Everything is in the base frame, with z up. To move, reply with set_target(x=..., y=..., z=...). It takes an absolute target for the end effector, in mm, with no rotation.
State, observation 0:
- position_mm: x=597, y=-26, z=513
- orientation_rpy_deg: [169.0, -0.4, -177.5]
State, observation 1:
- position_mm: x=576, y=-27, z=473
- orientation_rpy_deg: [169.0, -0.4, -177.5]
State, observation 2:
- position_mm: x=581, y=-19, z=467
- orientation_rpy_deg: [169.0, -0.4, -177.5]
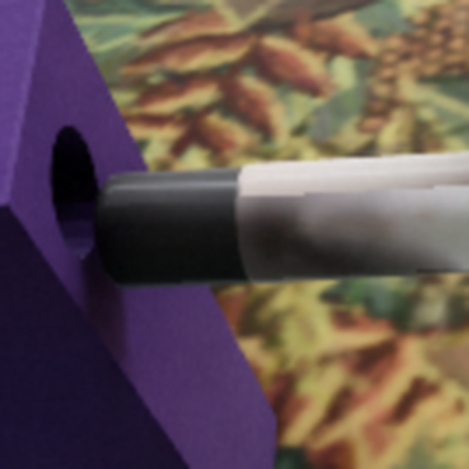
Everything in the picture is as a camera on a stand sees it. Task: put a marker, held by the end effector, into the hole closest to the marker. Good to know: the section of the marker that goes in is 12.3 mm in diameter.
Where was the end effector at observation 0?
x=597, y=-26, z=513
